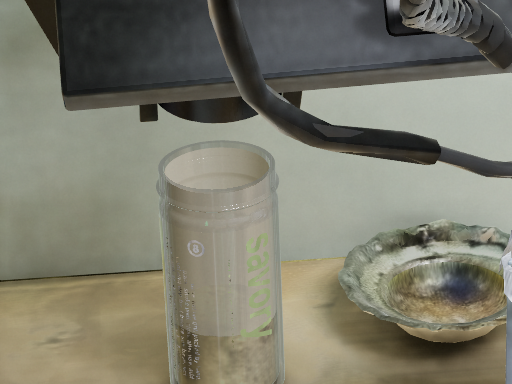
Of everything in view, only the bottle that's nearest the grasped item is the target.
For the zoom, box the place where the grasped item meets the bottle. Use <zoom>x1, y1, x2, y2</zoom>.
<zoom>130, 20, 360, 250</zoom>
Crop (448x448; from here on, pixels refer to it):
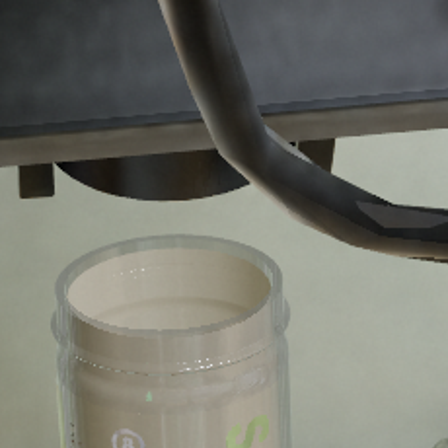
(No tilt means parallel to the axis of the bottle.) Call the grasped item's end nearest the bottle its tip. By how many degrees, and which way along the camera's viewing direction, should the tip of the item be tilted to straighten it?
10° toward the camera
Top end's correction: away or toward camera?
away
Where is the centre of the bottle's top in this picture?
(168, 283)
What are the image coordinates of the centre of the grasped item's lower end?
(171, 127)
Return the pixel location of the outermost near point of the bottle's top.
(171, 335)
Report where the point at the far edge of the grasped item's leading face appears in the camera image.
(167, 56)
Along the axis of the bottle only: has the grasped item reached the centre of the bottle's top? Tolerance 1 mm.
No
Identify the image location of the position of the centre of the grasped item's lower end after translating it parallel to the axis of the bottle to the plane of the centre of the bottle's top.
(179, 283)
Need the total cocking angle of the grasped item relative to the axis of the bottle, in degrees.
10
